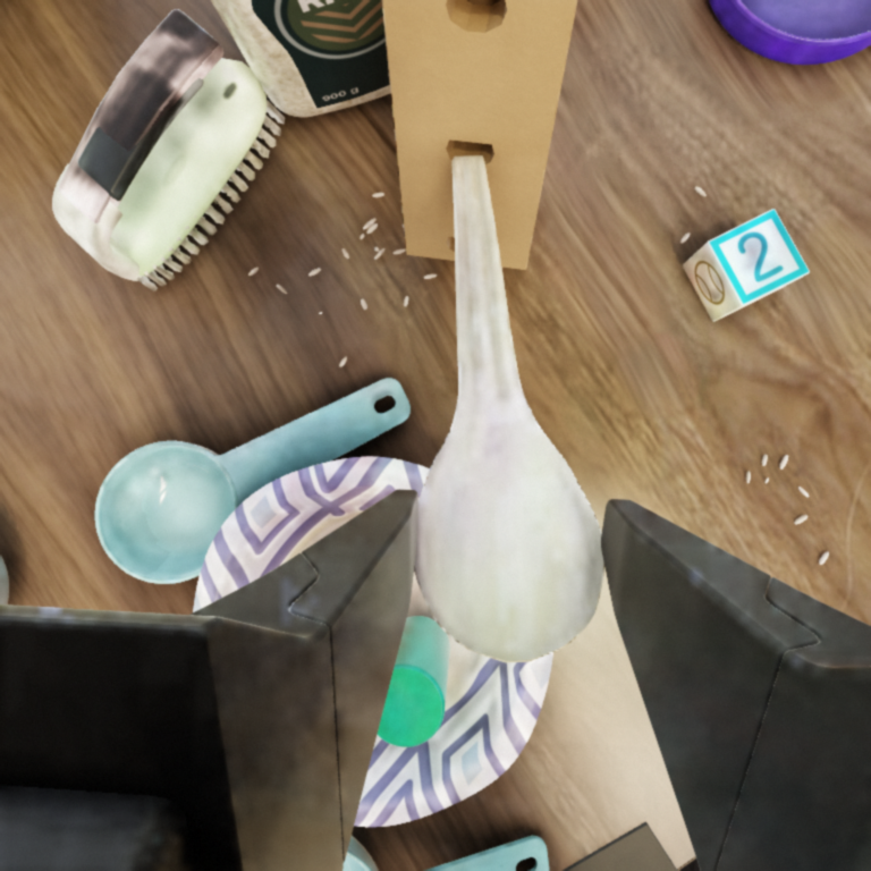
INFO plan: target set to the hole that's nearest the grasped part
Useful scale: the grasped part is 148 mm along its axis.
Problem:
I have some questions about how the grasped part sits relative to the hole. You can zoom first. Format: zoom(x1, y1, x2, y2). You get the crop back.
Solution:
zoom(360, 100, 540, 280)
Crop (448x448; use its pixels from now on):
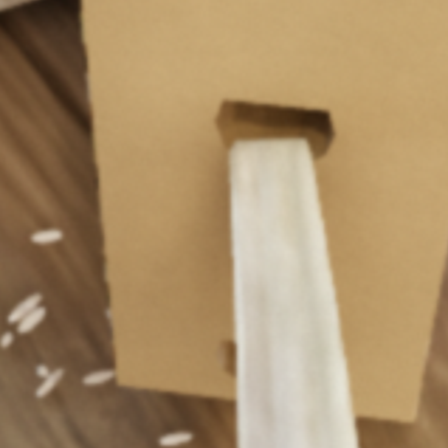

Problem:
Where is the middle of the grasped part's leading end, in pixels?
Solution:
[269, 151]

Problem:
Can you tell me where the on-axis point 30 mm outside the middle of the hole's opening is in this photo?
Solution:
[235, 315]

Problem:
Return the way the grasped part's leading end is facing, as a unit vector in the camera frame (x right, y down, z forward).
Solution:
[-0.03, -0.85, 0.52]

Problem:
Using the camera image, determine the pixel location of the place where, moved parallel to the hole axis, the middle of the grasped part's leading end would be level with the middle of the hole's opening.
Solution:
[273, 135]

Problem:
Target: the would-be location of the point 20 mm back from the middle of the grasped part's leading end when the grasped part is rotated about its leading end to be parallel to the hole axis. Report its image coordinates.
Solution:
[244, 269]

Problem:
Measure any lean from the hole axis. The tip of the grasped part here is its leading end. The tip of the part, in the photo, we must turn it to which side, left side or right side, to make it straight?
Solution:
right

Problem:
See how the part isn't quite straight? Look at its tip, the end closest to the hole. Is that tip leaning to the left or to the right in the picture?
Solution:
Left

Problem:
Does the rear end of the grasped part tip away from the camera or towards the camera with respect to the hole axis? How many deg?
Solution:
9.2° towards

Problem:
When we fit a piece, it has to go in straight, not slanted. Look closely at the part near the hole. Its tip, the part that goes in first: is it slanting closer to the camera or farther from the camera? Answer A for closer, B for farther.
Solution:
B
